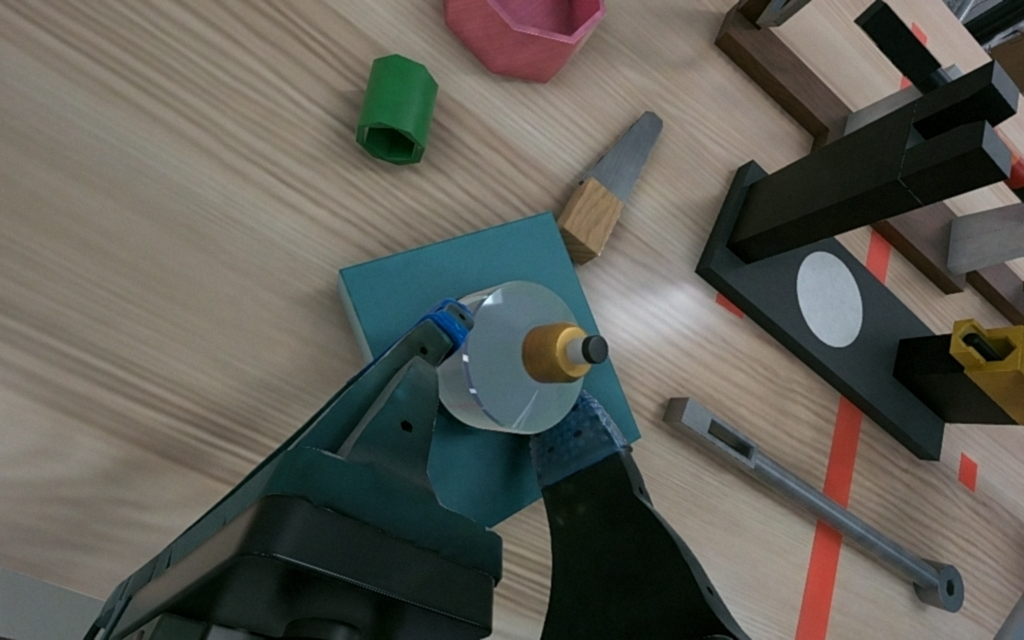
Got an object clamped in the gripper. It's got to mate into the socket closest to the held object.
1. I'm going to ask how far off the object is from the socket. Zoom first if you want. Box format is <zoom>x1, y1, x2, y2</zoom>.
<zoom>360, 210, 670, 520</zoom>
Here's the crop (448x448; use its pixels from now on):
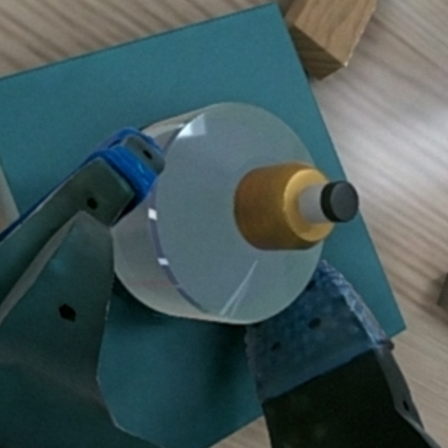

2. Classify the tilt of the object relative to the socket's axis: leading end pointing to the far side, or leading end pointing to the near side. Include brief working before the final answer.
Leading end at [187, 215]
30 mm back along its center line: [275, 207]
If it were straight, that would be at [244, 200]
The difference has a component of 30.3 px to the far side
At about 4.82 px/mm, that's 30.3 / 4.82 = 6.3 mm
Its tail end leans asin(6.3 / 30) = 12° that way, so its leading end points to the near side
Answer: near side

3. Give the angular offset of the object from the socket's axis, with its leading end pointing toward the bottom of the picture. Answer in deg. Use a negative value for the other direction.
-5

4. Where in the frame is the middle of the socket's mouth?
[179, 217]

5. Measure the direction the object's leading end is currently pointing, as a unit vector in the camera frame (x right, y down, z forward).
[-0.58, 0.12, 0.80]

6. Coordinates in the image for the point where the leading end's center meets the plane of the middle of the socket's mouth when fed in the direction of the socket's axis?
[179, 218]

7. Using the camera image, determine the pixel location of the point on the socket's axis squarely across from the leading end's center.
[187, 215]
